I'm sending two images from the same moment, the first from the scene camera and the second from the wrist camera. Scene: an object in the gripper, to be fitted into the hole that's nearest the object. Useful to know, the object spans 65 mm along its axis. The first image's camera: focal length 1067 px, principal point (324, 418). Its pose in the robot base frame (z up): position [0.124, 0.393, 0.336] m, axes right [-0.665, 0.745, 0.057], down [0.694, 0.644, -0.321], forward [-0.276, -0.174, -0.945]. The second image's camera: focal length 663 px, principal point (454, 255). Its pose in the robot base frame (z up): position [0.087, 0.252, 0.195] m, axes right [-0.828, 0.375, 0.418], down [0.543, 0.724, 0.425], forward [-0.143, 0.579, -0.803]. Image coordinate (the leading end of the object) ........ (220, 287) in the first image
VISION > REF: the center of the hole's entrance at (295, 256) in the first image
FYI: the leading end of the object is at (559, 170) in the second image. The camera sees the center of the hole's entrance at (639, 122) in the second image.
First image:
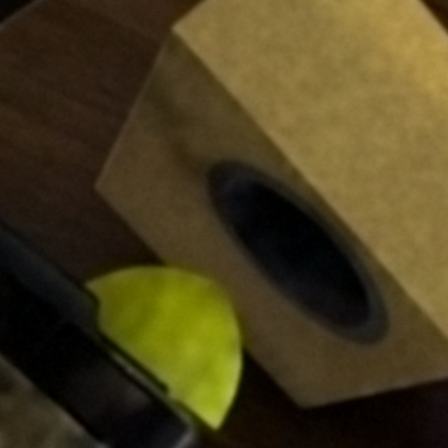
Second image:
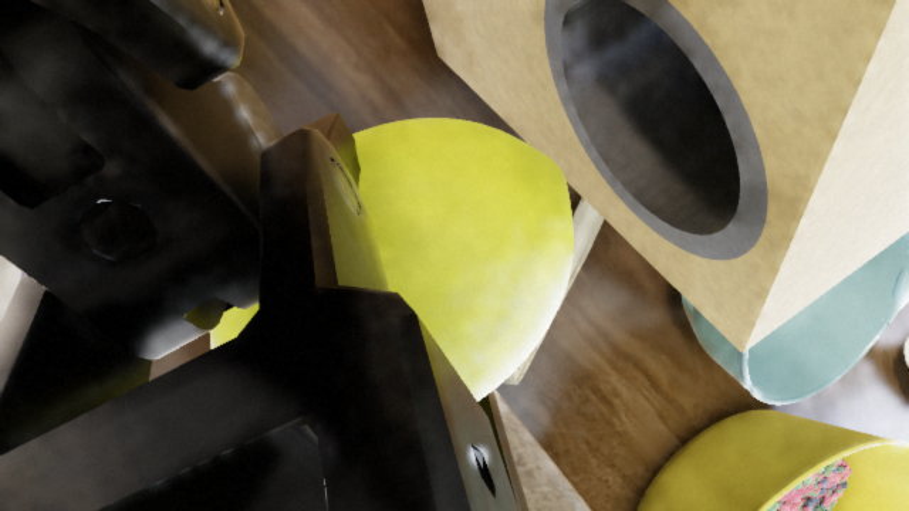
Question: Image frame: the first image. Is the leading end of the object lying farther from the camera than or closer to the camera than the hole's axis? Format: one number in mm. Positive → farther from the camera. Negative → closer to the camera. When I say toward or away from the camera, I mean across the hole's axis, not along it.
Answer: -4.5
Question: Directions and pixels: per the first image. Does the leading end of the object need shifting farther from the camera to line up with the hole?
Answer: yes
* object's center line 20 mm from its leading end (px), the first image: (161, 346)
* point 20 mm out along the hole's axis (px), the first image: (239, 310)
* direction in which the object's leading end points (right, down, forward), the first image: [0.66, -0.71, 0.26]
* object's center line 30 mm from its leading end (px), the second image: (408, 269)
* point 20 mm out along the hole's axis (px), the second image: (551, 180)
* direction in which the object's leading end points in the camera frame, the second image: [0.83, -0.54, 0.12]
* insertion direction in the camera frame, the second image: [0.83, -0.54, 0.14]
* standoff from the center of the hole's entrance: 20.8 mm
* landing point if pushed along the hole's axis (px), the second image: (657, 106)
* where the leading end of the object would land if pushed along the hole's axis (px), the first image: (280, 230)
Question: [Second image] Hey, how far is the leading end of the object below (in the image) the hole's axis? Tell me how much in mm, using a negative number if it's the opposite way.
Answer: -0.6
